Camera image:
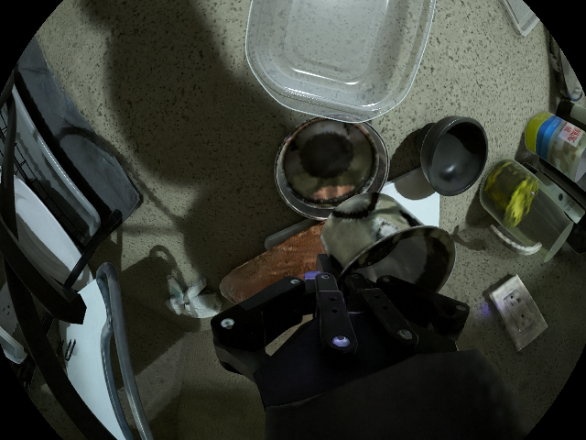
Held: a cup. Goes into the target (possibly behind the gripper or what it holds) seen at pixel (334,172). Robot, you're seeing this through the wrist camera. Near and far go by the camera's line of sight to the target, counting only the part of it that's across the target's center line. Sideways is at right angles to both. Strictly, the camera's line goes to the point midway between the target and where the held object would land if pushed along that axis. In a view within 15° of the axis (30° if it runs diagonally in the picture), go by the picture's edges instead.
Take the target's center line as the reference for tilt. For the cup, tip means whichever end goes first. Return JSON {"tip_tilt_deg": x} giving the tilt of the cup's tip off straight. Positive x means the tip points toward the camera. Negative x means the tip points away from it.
{"tip_tilt_deg": -7.3}
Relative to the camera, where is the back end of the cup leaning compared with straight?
Toward the camera
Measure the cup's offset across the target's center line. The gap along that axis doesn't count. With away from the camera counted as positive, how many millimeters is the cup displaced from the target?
34.9 mm
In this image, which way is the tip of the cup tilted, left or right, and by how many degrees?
Left, 5.2 degrees
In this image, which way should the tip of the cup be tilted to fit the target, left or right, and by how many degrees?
Right, 5.2 degrees
